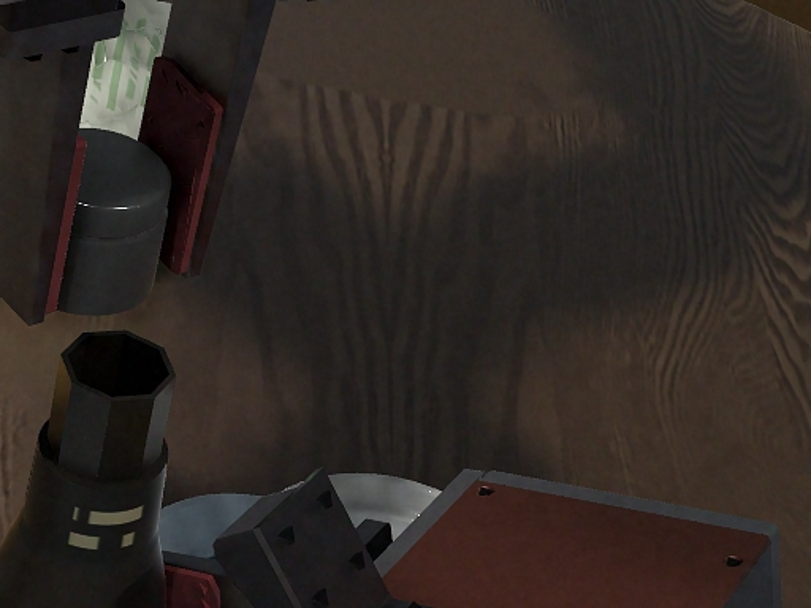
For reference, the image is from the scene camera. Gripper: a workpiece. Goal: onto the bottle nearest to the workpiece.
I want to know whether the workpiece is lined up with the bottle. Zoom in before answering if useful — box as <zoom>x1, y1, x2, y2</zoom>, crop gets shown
<zoom>0, 60, 430, 490</zoom>
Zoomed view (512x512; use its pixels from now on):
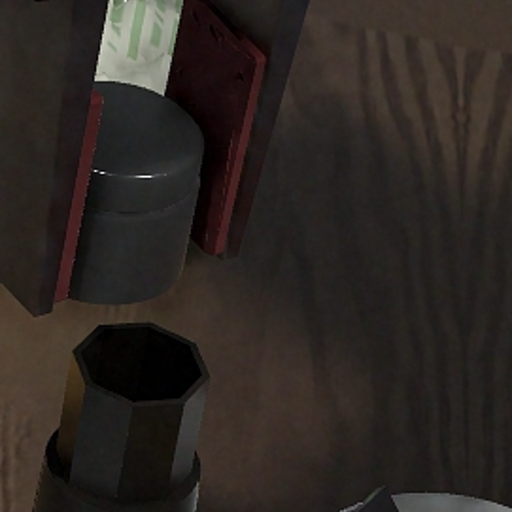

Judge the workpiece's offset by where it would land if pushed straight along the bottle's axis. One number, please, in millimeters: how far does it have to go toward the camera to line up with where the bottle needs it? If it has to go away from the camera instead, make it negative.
-9 mm

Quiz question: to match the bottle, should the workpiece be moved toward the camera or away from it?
Away from it

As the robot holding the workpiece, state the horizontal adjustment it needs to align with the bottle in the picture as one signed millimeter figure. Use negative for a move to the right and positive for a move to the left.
-11 mm
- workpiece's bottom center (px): (96, 250)
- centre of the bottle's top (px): (141, 363)
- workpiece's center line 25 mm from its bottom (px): (117, 134)
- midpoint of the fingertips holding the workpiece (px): (104, 246)
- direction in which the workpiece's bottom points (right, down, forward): [-0.22, 0.79, 0.57]
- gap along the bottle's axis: 30 mm
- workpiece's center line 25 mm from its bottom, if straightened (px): (115, 134)
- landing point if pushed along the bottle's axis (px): (74, 382)
